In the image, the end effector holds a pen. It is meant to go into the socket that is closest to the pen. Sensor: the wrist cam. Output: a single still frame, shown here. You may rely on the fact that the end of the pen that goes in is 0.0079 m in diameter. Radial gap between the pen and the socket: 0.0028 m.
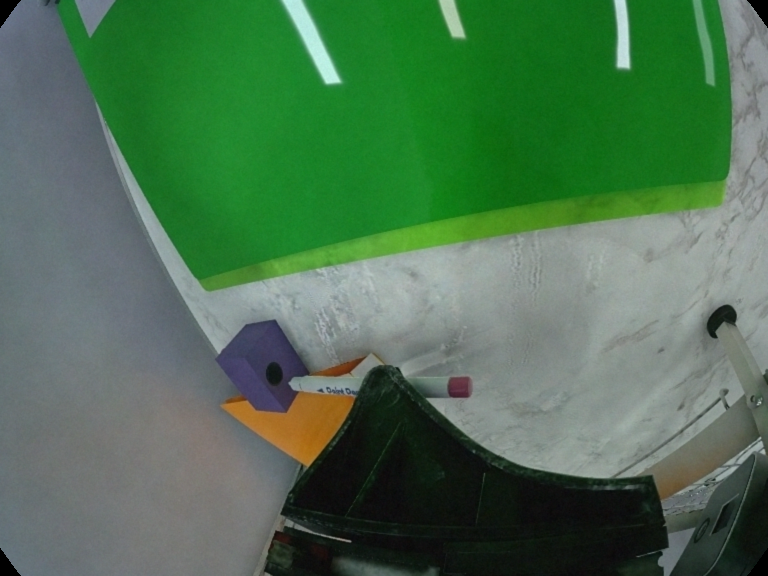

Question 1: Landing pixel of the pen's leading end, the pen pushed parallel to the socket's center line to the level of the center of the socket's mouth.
(267, 383)
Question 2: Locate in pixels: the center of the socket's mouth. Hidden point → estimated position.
(274, 374)
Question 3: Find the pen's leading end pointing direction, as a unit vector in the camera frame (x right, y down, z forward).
[-0.85, 0.14, 0.51]
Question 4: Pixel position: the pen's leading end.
(289, 383)
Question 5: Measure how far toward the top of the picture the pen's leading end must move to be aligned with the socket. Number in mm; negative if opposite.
5.8
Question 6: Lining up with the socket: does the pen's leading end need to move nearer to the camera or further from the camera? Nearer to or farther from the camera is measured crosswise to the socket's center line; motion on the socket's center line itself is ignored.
Further
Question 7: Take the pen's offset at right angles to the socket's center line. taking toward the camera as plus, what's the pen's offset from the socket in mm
+6.4 mm
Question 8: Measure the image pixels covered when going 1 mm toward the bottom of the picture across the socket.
1.5
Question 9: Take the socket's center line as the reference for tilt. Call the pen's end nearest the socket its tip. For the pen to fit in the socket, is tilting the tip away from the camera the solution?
No
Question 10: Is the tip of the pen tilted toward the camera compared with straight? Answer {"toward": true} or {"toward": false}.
{"toward": false}
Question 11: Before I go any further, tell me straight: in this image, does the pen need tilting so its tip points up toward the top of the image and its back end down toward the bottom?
No
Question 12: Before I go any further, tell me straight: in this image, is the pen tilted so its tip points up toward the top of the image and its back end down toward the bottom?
Yes
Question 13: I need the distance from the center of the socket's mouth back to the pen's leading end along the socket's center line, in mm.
18.8 mm
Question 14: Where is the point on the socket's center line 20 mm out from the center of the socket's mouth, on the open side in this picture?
(297, 373)
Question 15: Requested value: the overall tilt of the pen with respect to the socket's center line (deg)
6.7 deg
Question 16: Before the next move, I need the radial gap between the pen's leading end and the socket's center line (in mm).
8.6 mm
